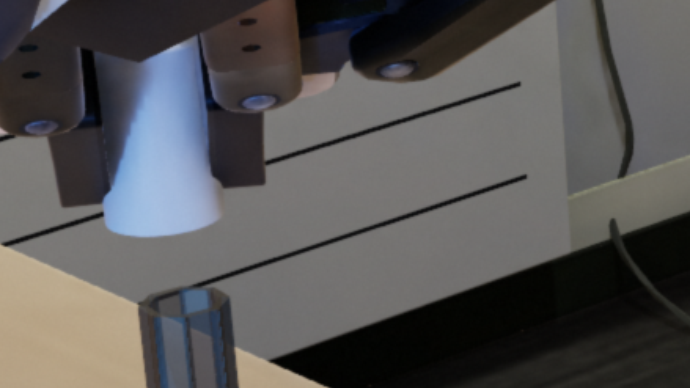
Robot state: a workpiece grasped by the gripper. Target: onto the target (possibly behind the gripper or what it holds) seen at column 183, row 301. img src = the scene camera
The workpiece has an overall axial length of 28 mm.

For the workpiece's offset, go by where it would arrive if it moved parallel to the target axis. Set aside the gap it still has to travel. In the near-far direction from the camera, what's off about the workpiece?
It's too far from the camera.
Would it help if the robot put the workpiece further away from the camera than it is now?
No
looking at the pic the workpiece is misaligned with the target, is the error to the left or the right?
to the left
